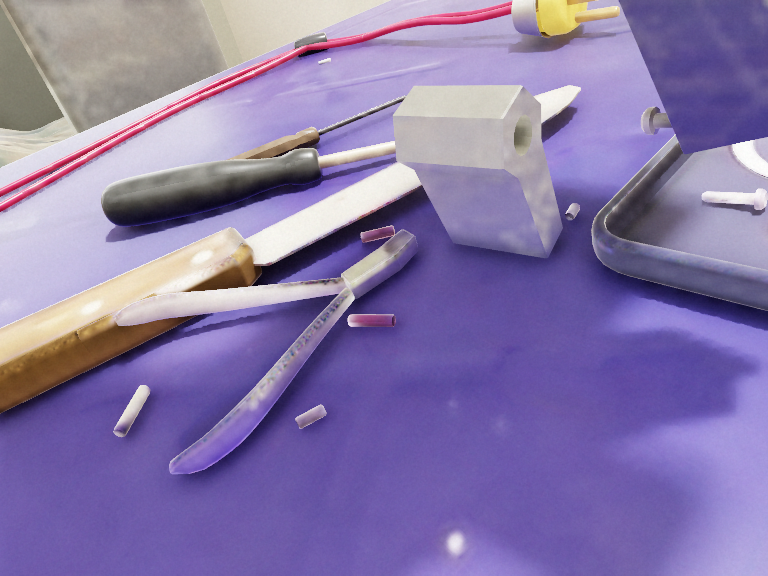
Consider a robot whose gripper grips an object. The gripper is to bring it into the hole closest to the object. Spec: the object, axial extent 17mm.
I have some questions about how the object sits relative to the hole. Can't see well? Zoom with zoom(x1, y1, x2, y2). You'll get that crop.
zoom(460, 10, 720, 270)
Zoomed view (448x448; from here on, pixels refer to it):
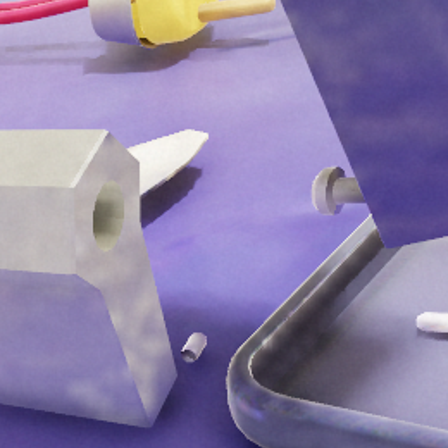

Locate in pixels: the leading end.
(319, 191)

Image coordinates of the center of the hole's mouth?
(108, 216)

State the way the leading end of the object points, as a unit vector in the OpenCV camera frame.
[-0.68, -0.16, 0.72]

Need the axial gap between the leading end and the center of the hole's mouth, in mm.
28

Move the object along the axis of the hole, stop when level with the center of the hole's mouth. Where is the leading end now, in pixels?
(87, 185)

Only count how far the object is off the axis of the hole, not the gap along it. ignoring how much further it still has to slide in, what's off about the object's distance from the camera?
it's too close

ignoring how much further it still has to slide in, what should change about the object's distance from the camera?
make it farther

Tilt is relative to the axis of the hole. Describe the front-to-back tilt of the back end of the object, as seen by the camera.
Leaning toward the camera

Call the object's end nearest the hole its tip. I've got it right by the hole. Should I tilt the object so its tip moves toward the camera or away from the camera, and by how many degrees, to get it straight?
Tip toward the camera, 9.4°

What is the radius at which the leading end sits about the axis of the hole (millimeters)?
8
